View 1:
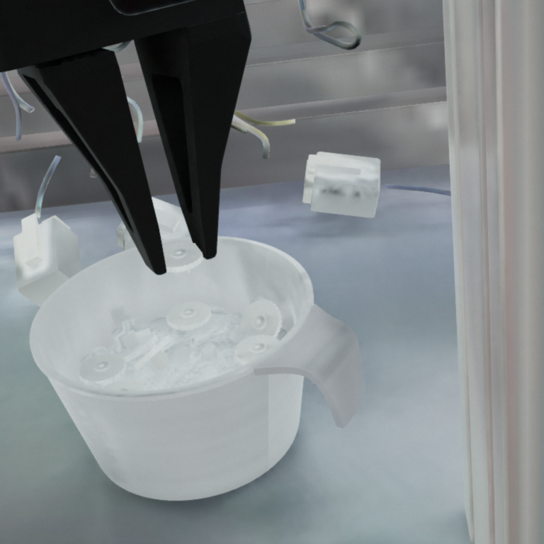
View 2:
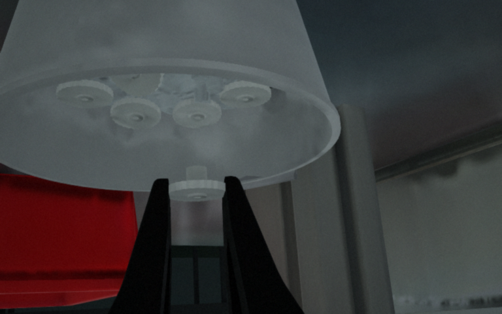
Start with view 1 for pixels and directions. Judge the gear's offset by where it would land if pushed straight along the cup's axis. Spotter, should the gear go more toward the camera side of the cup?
Yes

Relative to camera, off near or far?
Far

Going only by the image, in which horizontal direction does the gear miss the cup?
Rightward
